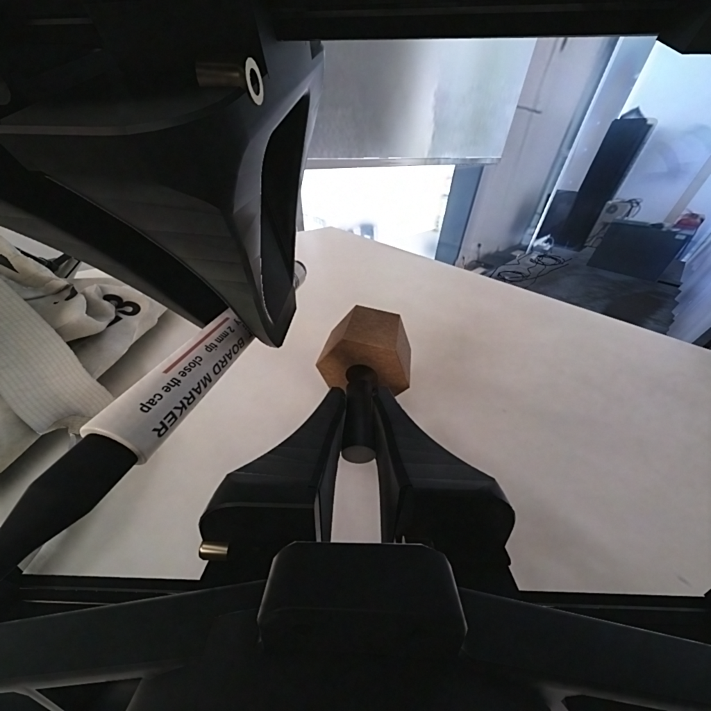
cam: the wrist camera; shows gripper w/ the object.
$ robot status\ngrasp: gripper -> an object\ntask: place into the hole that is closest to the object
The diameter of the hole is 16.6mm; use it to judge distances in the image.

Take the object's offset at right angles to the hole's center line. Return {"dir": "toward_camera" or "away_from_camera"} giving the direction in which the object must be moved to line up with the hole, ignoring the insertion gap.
{"dir": "toward_camera"}
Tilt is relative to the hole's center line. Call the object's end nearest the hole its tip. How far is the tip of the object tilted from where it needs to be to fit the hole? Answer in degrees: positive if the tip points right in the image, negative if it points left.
-9°
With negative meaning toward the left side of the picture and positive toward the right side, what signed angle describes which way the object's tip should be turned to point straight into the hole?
+9°
